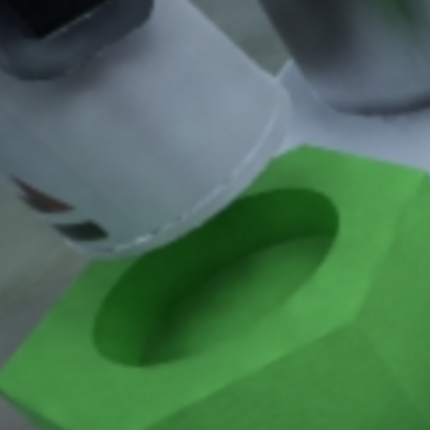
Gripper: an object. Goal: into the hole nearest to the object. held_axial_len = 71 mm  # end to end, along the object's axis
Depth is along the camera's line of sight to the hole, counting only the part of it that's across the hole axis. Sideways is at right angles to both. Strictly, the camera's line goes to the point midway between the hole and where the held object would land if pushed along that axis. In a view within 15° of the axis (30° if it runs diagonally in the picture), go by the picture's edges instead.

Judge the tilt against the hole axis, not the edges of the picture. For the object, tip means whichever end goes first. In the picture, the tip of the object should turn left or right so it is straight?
left
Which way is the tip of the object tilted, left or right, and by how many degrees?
Right, 8 degrees
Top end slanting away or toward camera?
toward
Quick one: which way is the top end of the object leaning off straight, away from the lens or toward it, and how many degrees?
Toward the lens, 3°
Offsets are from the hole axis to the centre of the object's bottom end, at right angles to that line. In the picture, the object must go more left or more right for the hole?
More left
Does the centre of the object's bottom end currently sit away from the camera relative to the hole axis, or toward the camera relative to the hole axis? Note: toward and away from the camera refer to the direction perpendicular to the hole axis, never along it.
Away
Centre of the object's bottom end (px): [183, 164]
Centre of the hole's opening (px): [218, 269]
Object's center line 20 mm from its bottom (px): [100, 82]
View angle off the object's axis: 66°
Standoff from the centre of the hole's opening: 18 mm
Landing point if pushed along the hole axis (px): [237, 236]
